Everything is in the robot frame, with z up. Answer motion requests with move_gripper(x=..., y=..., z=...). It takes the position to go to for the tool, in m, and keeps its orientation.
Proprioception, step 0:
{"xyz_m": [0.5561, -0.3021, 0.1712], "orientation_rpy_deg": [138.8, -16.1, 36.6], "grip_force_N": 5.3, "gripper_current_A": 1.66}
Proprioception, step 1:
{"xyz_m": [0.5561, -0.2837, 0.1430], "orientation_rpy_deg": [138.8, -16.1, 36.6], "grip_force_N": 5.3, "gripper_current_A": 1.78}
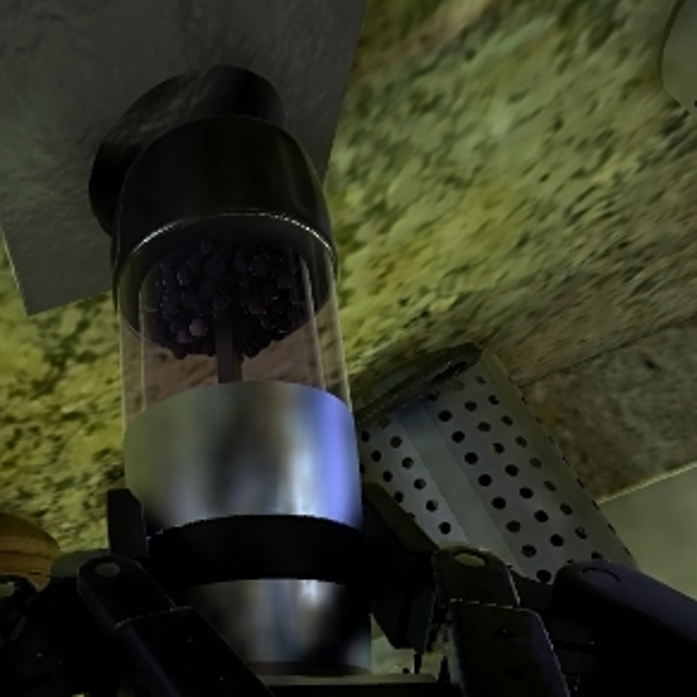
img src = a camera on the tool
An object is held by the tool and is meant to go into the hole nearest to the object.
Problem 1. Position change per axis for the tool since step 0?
[0.0000, 0.0184, -0.0282]
